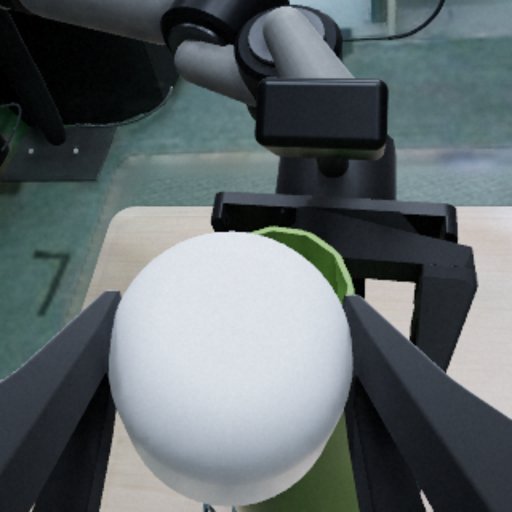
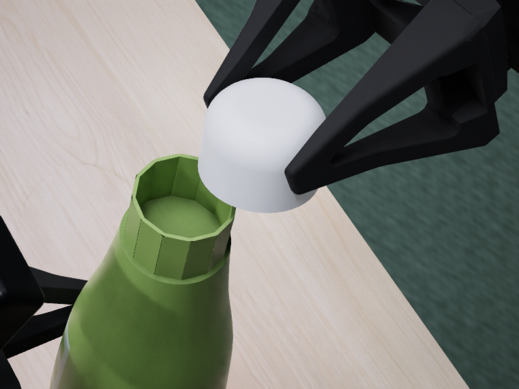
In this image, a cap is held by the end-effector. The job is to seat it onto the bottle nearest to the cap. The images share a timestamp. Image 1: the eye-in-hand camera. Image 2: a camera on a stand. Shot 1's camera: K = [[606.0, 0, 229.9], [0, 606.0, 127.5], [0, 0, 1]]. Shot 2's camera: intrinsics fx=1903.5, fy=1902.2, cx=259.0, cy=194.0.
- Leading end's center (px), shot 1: x=229, y=381
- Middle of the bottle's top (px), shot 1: x=273, y=290
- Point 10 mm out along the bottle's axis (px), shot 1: x=268, y=268
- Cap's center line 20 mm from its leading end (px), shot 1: x=231, y=345
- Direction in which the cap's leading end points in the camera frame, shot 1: [-0.02, 0.64, 0.77]
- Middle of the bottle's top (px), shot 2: x=185, y=196
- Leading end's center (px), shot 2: x=259, y=170
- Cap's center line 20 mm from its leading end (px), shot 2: x=266, y=127
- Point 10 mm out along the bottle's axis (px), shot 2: x=189, y=179
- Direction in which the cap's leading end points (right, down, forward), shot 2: [-0.12, 0.74, 0.67]
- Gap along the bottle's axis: 9 mm
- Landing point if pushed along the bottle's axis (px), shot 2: x=255, y=185
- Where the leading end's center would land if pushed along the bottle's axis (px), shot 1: x=236, y=397
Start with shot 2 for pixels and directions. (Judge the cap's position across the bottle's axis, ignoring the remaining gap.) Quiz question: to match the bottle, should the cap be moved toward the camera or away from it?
Toward it
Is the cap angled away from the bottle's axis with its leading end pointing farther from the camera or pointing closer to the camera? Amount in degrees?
11° closer
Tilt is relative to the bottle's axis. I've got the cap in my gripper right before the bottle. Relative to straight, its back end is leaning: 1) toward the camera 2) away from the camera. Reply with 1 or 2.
2
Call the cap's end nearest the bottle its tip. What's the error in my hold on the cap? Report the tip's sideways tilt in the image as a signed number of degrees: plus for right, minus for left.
5°
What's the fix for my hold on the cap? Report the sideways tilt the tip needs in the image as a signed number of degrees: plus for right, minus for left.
-5°
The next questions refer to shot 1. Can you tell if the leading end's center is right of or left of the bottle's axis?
Left
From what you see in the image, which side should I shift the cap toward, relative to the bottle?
The right
